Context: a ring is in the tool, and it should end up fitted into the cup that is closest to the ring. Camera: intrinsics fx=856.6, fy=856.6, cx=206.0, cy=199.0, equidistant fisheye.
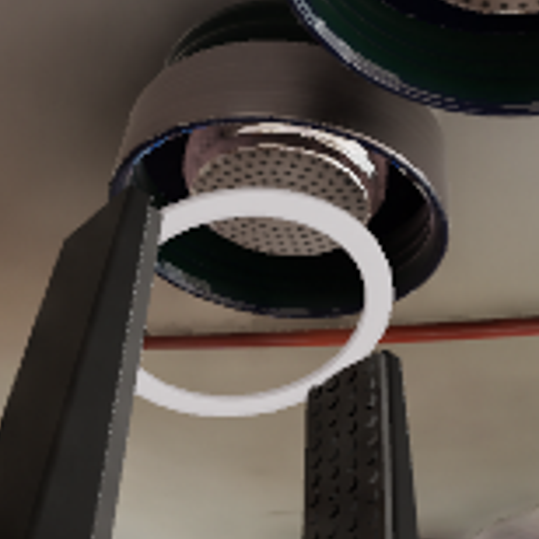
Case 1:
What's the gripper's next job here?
Swing the ring's rear end 13 deg to the left and 19 deg further from the camera, pivoting on its leading end. Move the ring 4.2 mm to the right and 4.2 mm nearer to the camera. Then guide it straight in.
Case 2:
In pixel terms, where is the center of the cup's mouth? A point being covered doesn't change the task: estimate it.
(275, 234)
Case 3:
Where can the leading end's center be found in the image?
(241, 311)
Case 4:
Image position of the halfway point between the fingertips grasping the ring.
(243, 292)
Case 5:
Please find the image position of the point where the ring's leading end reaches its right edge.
(387, 311)
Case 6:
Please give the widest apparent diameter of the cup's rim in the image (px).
327 px
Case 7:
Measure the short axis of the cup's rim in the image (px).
186 px
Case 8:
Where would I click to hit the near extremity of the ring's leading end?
(247, 186)
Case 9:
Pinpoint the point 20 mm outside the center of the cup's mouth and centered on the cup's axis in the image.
(261, 322)
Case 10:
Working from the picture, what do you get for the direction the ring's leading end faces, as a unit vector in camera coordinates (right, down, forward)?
[-0.08, -0.59, 0.81]
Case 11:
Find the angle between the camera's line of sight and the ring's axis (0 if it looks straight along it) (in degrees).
44 deg
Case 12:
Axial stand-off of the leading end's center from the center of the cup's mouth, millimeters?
16.1 mm
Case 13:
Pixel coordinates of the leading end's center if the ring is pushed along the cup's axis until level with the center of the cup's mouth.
(252, 242)
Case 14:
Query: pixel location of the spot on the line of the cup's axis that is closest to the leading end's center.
(264, 304)
